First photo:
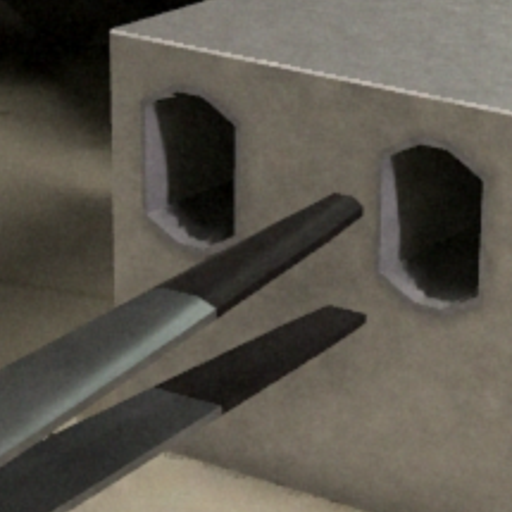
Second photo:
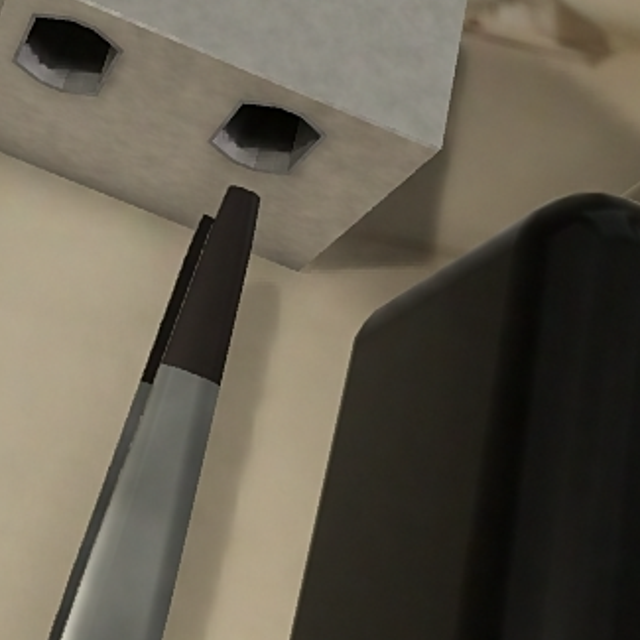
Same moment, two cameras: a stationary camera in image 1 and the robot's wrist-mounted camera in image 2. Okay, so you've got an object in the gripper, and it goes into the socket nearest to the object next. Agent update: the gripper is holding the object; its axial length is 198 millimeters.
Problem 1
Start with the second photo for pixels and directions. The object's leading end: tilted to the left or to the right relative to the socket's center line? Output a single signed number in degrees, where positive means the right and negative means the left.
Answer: 1
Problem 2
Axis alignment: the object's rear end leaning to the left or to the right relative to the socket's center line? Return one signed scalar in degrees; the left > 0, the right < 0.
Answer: 1
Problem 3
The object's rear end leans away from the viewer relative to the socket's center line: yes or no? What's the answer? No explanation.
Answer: Yes
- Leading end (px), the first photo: (345, 260)
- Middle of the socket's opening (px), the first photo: (430, 227)
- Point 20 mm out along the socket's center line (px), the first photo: (334, 273)
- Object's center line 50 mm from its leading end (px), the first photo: (59, 424)
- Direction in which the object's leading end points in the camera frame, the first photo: [0.53, -0.37, 0.77]
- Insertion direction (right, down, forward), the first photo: [0.52, -0.31, 0.79]
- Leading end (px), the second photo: (230, 207)
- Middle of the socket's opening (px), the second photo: (265, 138)
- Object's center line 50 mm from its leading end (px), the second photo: (140, 518)
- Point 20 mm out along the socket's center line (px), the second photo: (238, 244)
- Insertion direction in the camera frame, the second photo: [0.27, -0.81, 0.53]
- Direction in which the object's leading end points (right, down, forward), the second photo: [0.29, -0.83, 0.48]
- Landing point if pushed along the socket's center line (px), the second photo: (249, 135)
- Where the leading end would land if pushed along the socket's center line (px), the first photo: (411, 229)
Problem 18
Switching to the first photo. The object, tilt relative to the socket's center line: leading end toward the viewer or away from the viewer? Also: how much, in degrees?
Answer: Toward, 2 degrees
